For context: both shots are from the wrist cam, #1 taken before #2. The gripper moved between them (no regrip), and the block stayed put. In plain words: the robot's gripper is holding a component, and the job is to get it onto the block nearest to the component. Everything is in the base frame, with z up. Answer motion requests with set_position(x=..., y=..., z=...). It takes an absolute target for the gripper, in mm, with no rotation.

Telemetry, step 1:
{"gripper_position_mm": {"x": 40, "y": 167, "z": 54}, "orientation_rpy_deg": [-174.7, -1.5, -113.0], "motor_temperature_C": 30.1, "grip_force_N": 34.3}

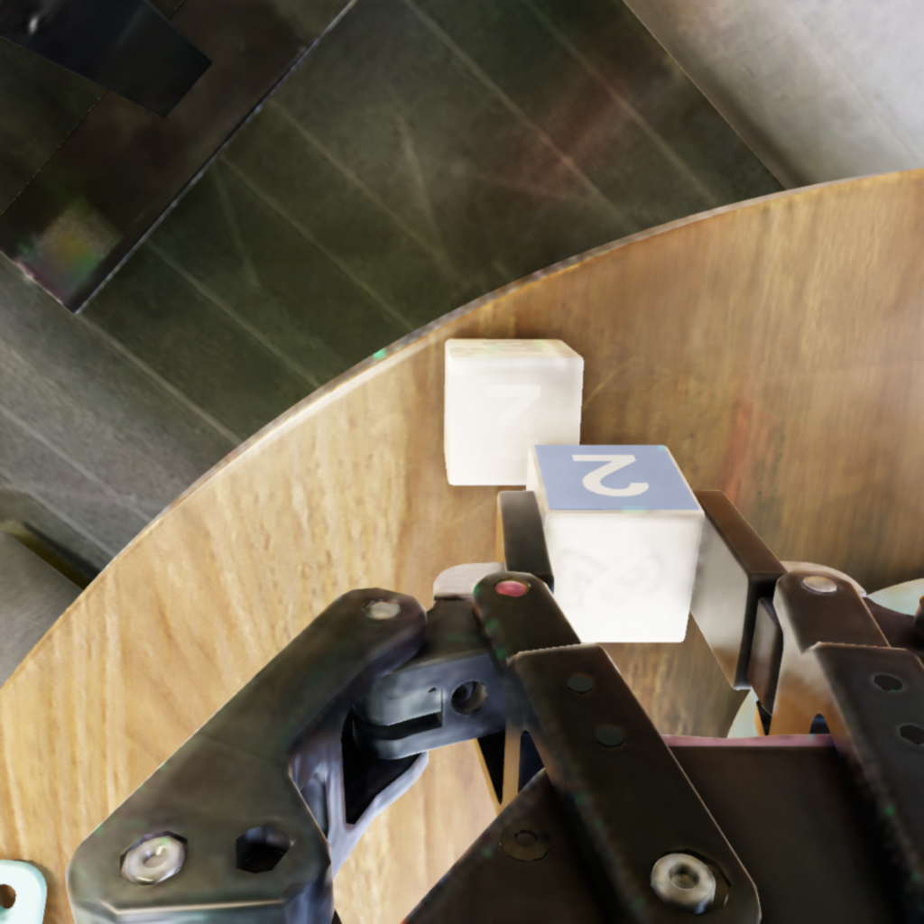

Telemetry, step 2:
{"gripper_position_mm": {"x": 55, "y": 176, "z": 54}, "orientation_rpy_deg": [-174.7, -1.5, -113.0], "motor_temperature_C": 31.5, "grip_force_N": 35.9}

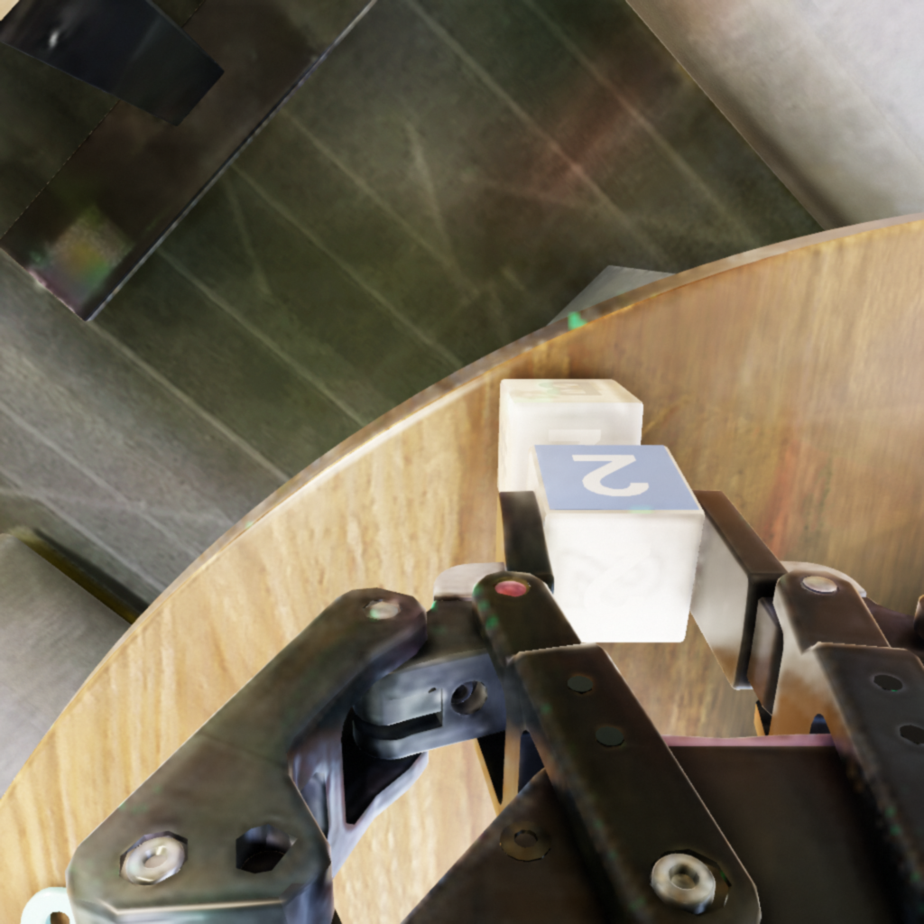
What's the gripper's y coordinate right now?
176 mm

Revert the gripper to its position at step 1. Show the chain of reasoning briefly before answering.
Now at {"x": 55, "y": 176, "z": 54}
Move by {"x": -15, "y": -9, "z": 0}
x: 55 - 15 = 40
y: 176 - 9 = 167
z: 54 + 0 = 54
So: set_position(x=40, y=167, z=54)
